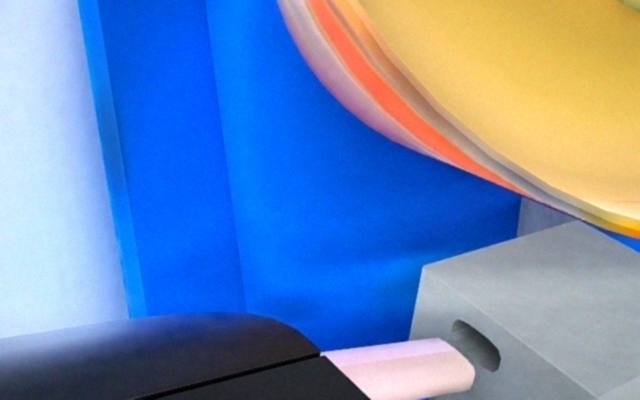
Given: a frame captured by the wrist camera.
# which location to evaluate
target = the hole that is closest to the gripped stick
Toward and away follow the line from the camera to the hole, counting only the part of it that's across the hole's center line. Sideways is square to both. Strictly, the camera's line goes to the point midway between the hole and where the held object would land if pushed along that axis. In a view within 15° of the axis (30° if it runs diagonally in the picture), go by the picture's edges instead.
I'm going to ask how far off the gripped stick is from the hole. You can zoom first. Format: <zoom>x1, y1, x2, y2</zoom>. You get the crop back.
<zoom>310, 90, 620, 400</zoom>
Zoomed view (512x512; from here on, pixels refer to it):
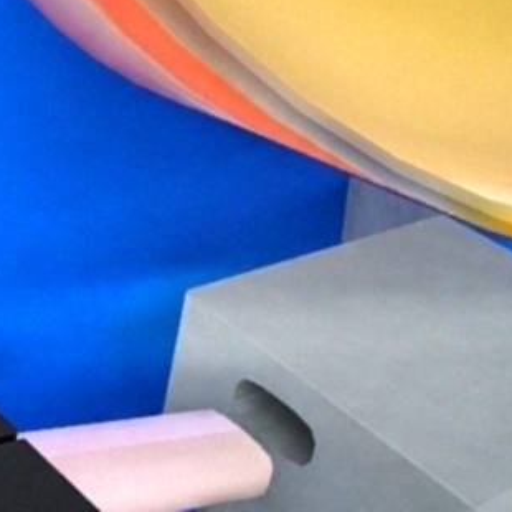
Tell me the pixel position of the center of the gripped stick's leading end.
(244, 450)
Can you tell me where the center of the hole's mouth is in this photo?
(272, 421)
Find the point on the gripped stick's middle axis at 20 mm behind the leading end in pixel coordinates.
(96, 473)
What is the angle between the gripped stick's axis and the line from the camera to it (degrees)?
49°
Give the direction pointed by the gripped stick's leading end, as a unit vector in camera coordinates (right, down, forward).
[0.85, 0.01, 0.52]
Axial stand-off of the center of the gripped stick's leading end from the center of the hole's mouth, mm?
8 mm
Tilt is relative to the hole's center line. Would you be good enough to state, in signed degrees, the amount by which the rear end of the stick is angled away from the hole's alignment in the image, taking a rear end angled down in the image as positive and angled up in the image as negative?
-10°
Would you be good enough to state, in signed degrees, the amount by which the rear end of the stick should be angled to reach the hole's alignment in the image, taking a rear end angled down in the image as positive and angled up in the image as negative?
+10°
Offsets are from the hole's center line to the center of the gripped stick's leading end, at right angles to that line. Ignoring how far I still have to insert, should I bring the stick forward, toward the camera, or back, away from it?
I should bring it back.
